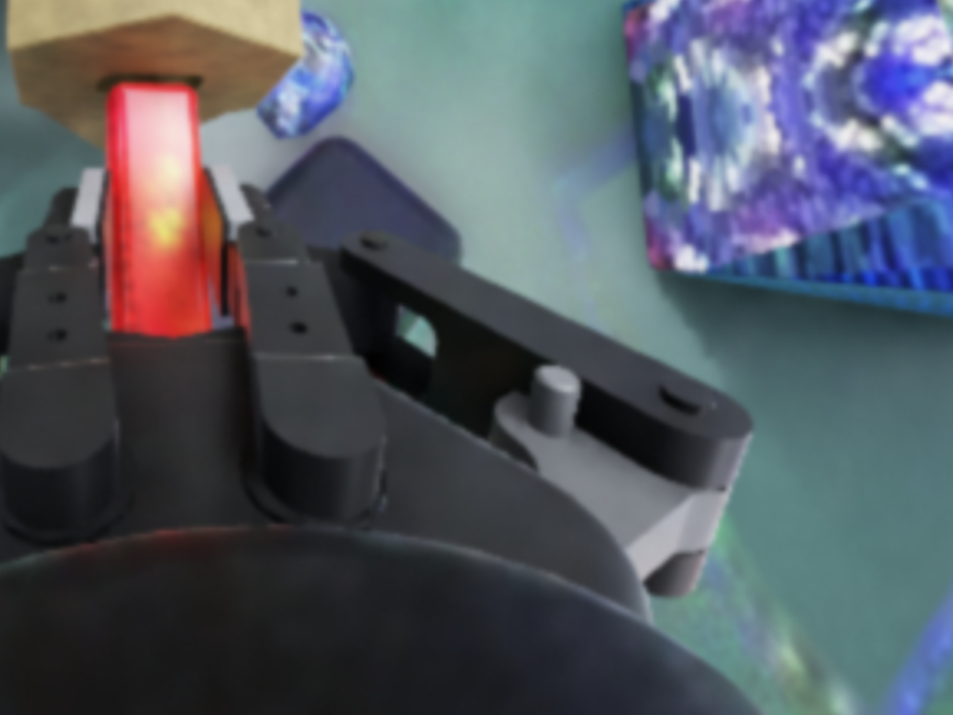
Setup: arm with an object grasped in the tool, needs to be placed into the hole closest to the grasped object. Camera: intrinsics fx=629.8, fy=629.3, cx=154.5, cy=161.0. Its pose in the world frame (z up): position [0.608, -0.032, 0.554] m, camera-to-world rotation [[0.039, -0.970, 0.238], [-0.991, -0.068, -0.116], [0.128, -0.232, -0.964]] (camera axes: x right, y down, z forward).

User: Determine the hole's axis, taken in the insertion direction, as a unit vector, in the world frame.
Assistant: [1.00, 0.07, 0.00]
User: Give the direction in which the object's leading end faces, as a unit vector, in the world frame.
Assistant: [1.00, 0.08, -0.02]
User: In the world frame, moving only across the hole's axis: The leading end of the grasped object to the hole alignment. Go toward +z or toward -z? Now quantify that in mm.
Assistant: Can't tell exactly from this view: probably between 11.0 mm -z and 0.0 mm. A closer look or another angle would help.
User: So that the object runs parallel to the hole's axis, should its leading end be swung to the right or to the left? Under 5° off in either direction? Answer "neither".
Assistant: neither
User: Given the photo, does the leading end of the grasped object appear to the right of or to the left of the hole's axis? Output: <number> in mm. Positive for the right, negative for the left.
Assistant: 0.2
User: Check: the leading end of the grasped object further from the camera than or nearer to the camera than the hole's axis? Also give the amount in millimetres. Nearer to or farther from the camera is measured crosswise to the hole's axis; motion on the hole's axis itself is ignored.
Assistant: Unclear from this view: somewhere between 11.0 mm nearer and 1.0 mm further. I'd look again from closer, or from another side.
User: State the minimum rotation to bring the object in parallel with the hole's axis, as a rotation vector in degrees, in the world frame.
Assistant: [0, -1, -1]
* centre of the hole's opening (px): x=149, y=84
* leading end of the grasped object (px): x=150, y=86
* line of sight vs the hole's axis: 70°
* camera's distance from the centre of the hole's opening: 18.0 cm
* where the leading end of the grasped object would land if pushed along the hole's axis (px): x=150, y=78
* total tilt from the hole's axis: 1°
